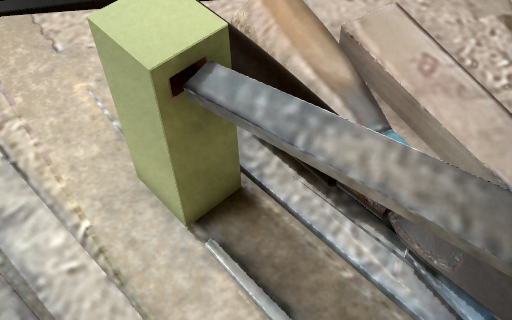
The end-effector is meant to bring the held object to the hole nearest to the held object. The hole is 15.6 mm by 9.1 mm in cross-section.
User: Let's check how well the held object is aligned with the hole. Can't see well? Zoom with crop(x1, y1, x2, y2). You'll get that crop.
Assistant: crop(110, 30, 310, 230)
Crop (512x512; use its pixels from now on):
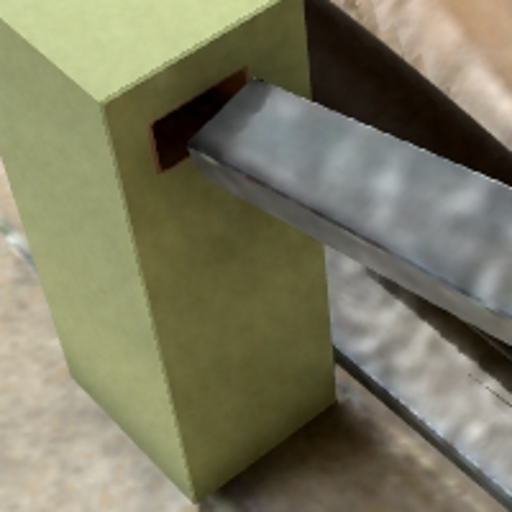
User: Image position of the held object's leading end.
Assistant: (222, 125)
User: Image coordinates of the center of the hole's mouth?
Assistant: (202, 120)
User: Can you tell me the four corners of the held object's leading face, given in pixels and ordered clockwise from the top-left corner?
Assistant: (244, 71), (259, 107), (201, 178), (184, 143)
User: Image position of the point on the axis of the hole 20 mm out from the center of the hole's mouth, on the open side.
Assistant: (298, 199)
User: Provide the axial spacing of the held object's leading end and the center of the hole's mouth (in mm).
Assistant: 2.3 mm
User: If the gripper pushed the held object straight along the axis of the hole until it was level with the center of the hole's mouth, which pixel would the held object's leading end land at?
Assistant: (212, 116)
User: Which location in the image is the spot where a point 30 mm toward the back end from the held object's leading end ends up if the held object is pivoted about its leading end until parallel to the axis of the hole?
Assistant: (371, 246)
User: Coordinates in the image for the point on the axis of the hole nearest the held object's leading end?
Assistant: (213, 129)
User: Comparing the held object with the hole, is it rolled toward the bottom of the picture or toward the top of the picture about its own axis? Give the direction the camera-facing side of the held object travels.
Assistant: Down
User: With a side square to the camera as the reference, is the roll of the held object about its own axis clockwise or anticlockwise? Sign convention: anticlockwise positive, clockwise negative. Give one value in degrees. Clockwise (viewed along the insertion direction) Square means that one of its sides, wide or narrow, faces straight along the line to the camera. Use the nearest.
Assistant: -25
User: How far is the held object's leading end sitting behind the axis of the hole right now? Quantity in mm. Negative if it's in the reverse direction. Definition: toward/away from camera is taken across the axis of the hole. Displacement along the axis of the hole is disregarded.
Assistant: 1.0
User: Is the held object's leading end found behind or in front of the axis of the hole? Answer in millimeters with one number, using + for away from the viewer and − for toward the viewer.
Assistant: 1.0
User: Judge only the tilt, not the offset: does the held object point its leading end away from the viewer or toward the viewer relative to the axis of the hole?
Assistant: Toward
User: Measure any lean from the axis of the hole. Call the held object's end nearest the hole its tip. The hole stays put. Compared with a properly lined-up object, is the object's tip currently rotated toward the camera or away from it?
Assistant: The tip is rotated 4° toward the camera.
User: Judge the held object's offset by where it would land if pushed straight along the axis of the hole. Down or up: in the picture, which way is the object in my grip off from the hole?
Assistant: up
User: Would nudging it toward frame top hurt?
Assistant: Yes
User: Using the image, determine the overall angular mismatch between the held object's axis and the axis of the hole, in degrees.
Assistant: 12°
